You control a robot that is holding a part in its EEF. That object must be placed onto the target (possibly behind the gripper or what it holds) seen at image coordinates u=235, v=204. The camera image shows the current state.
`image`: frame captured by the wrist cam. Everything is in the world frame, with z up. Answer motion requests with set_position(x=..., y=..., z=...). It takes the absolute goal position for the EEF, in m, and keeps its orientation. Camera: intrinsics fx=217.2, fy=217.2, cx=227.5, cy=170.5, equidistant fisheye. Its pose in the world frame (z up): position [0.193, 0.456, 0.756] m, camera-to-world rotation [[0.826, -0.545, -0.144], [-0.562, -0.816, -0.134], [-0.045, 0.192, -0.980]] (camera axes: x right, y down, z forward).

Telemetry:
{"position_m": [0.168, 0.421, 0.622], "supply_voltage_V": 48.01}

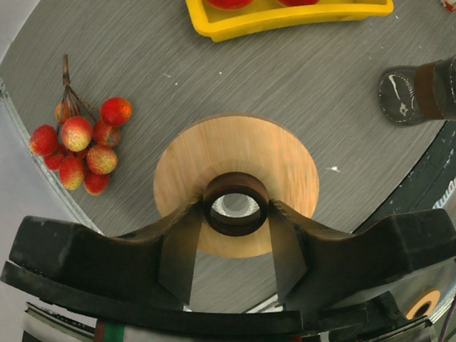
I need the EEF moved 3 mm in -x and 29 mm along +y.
set_position(x=0.165, y=0.450, z=0.622)
